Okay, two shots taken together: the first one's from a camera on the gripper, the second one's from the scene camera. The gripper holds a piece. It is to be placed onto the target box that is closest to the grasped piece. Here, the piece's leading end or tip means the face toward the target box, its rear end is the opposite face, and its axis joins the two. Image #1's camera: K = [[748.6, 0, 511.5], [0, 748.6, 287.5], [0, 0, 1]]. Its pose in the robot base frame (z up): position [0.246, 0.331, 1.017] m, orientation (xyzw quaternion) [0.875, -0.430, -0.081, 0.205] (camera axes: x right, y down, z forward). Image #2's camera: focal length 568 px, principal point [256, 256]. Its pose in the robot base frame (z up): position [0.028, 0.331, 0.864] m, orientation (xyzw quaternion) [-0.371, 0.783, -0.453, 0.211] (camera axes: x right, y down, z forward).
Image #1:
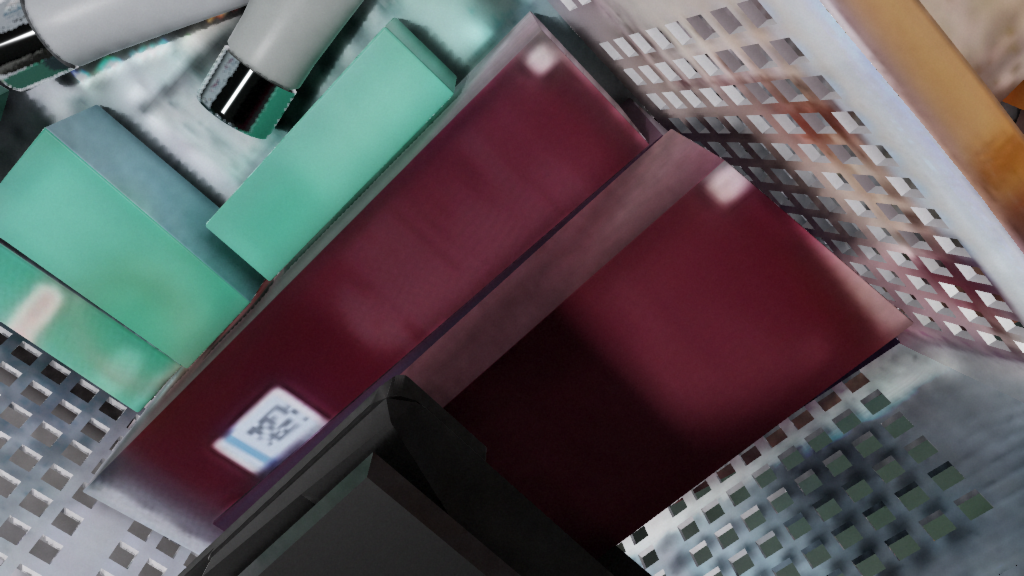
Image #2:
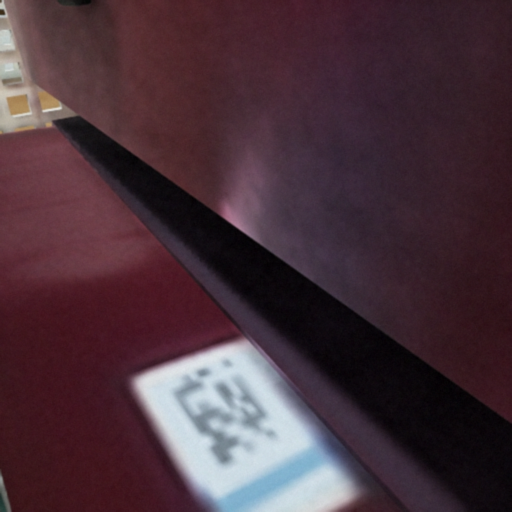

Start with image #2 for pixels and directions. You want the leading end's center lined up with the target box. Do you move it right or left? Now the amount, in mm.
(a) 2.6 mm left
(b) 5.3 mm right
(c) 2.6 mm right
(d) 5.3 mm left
b

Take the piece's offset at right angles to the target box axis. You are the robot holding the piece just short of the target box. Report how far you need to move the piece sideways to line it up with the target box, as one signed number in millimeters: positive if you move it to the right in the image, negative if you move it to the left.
+5.3 mm

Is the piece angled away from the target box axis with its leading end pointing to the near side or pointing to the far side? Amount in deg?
0°

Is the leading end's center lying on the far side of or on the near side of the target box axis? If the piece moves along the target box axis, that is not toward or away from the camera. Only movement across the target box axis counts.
far side

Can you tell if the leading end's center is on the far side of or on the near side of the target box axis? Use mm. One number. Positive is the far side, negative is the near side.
1.0

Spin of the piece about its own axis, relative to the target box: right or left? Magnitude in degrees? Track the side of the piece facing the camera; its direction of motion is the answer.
right, 1°

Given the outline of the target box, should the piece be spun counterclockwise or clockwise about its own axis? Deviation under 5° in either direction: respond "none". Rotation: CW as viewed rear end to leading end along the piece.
none

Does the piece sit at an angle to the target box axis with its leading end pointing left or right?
right

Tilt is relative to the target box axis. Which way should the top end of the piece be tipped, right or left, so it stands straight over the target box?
It should be tipped right.
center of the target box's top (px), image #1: [477, 396]
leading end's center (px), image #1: [475, 424]
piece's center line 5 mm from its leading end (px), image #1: [475, 432]
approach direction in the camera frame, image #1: [-0.03, -0.43, 0.90]
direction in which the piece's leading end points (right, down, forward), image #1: [0.00, -0.32, 0.95]
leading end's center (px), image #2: [232, 114]
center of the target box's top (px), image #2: [254, 206]
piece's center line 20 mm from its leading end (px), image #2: [219, 26]
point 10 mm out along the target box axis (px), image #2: [254, 169]
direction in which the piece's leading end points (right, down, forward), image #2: [0.12, 0.85, 0.51]
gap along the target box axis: 23.5 mm
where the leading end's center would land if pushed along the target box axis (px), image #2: [233, 204]
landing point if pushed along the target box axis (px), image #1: [476, 382]
